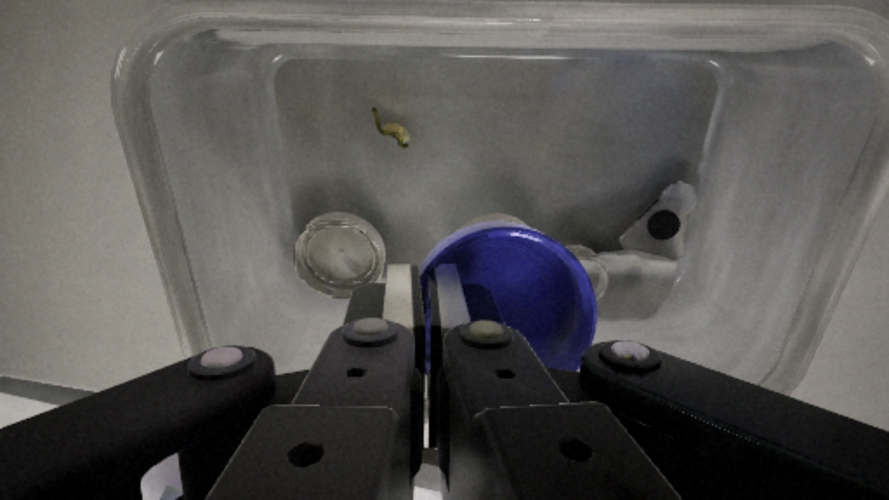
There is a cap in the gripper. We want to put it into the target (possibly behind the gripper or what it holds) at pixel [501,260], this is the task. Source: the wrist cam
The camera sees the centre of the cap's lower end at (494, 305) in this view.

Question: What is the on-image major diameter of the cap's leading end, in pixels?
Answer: 171 px
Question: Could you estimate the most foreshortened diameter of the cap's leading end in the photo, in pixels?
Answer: 162 px
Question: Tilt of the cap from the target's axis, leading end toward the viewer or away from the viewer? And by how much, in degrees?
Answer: away, 16°
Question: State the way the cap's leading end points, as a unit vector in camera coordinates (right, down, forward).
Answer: [-0.07, -0.19, 0.98]
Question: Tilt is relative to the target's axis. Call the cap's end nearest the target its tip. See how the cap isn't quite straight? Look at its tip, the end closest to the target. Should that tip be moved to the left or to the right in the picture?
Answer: Right
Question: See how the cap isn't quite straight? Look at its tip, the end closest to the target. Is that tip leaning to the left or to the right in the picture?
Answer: Left
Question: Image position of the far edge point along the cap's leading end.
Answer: (508, 383)
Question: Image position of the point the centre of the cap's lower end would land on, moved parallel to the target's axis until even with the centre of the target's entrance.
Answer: (492, 281)
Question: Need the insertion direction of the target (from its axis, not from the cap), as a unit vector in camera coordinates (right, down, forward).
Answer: [0.02, -0.48, 0.88]
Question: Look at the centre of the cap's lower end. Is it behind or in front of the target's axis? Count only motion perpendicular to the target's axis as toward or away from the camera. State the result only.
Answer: behind
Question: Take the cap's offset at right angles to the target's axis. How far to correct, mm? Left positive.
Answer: -2.9 mm
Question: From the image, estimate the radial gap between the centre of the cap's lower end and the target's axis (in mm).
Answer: 6.3 mm
